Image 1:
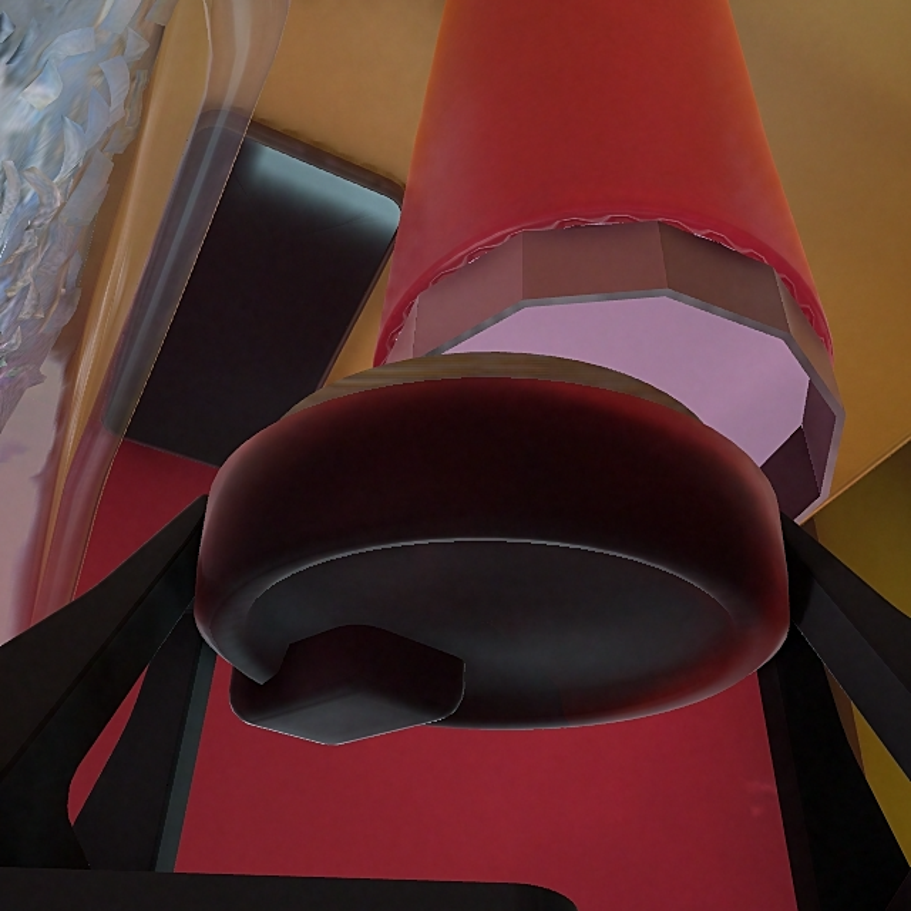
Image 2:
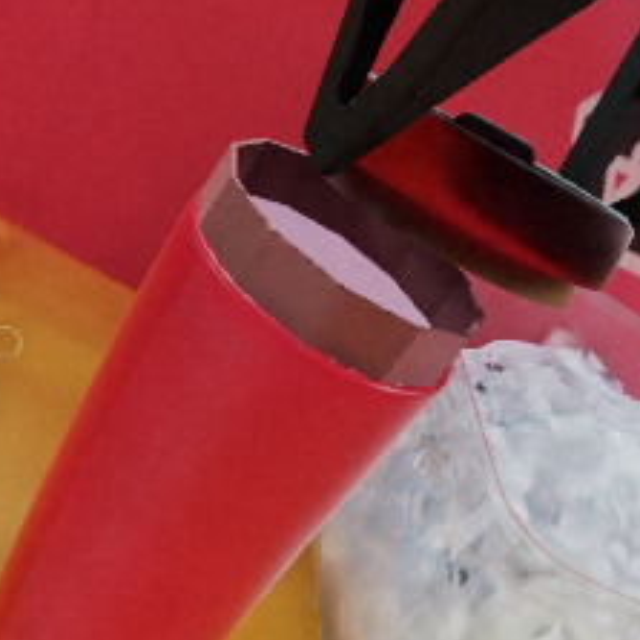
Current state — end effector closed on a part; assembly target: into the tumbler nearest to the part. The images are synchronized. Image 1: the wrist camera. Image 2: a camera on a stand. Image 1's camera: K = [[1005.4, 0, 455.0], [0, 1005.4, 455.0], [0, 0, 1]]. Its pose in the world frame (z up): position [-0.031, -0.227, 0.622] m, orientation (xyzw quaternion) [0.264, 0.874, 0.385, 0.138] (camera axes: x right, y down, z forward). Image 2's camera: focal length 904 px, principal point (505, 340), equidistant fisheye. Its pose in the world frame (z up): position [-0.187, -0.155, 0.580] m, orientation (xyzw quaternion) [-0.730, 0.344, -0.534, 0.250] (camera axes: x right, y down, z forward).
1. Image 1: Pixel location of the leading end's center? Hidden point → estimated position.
(489, 488)
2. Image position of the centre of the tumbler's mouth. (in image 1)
(602, 469)
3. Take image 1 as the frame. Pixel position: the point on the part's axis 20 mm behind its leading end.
(487, 608)
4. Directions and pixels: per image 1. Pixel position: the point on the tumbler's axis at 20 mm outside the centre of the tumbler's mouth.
(610, 567)
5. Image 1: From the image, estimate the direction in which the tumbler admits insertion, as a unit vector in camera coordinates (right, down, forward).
[0.04, -0.75, 0.67]
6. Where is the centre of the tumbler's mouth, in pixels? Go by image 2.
(360, 232)
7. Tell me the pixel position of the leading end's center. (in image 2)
(443, 235)
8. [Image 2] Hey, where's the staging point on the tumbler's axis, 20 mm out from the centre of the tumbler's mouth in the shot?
(406, 168)
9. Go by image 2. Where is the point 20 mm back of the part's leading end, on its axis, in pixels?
(481, 167)
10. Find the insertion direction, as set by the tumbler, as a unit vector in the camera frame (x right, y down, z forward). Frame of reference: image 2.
[-0.61, 0.73, 0.30]
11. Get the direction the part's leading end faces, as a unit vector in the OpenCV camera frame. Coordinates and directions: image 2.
[-0.49, 0.85, 0.19]
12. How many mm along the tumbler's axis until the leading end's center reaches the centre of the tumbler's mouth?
10 mm
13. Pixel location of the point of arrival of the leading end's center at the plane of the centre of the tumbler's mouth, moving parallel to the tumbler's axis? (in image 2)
(421, 263)
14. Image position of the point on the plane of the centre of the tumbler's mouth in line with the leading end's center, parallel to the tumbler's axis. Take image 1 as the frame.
(490, 443)
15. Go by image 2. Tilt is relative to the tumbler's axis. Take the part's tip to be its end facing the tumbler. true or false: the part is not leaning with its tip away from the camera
true
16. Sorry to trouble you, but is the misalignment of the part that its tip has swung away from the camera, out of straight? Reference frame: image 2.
No
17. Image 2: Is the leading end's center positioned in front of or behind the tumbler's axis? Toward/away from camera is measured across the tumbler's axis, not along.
Behind
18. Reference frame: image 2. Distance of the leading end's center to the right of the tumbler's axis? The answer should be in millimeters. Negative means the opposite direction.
17
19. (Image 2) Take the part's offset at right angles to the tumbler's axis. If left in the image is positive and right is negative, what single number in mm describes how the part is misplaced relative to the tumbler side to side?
-17 mm
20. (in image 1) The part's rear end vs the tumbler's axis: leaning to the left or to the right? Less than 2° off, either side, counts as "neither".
neither
